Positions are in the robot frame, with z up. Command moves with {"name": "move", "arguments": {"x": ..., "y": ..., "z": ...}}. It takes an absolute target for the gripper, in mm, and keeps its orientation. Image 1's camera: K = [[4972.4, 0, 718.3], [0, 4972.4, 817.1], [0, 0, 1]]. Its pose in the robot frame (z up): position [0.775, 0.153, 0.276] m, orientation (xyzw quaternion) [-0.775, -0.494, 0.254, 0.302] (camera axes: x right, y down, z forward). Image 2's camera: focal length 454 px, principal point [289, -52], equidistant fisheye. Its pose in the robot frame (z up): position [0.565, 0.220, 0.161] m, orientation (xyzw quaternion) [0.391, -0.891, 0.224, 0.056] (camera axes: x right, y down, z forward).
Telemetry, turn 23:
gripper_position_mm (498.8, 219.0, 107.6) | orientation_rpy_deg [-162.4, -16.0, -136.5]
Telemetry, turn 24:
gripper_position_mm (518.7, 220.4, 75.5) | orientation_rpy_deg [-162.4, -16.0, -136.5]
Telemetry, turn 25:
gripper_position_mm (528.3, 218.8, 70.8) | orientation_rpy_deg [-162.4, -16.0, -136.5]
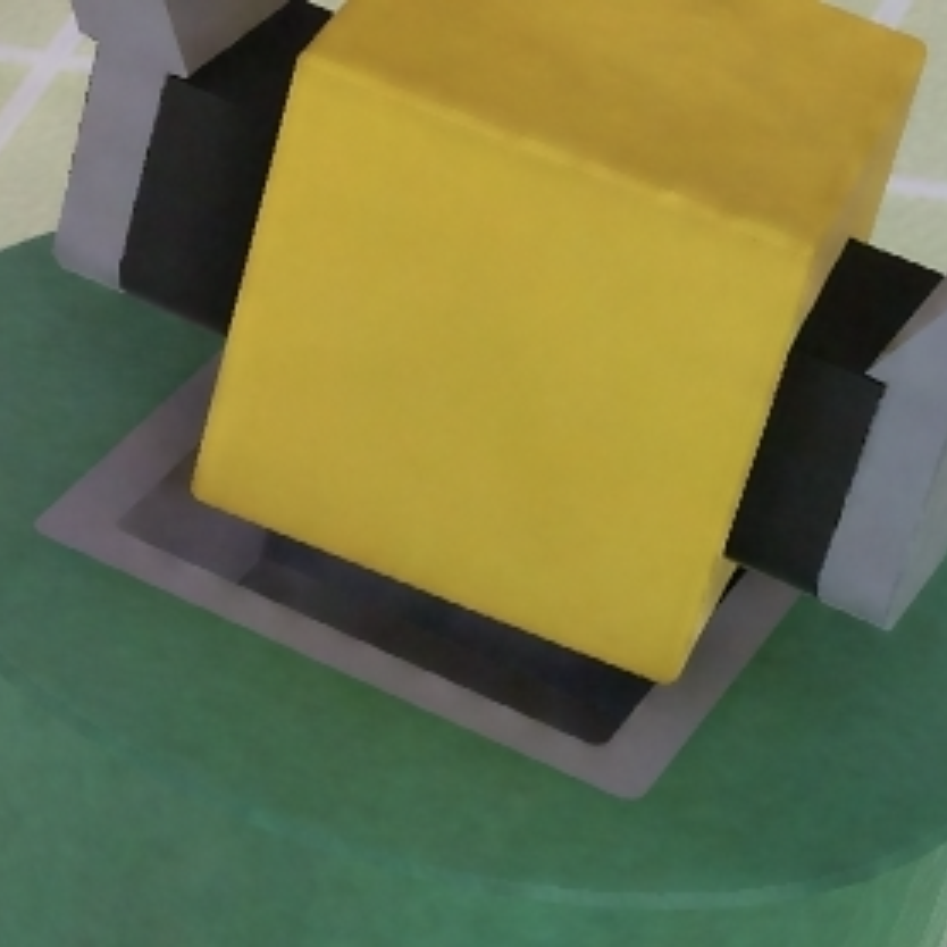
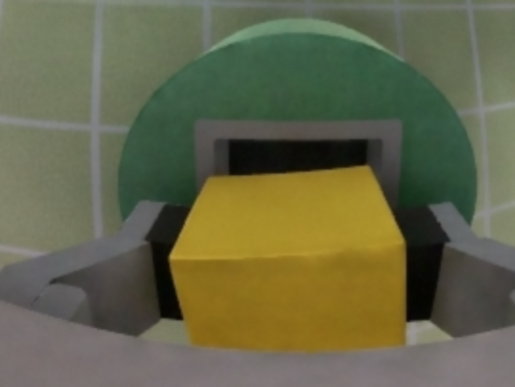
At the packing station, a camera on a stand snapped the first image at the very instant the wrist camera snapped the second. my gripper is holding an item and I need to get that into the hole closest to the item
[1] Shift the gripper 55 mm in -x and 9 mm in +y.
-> {"name": "move", "arguments": {"x": 473.3, "y": 227.8, "z": 70.8}}

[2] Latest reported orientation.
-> [-162.4, -16.0, -136.5]

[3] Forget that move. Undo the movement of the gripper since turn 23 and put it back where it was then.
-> {"name": "move", "arguments": {"x": 498.8, "y": 219.0, "z": 107.6}}

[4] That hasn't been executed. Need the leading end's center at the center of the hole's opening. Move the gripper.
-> {"name": "move", "arguments": {"x": 532.7, "y": 214.2, "z": 72.1}}
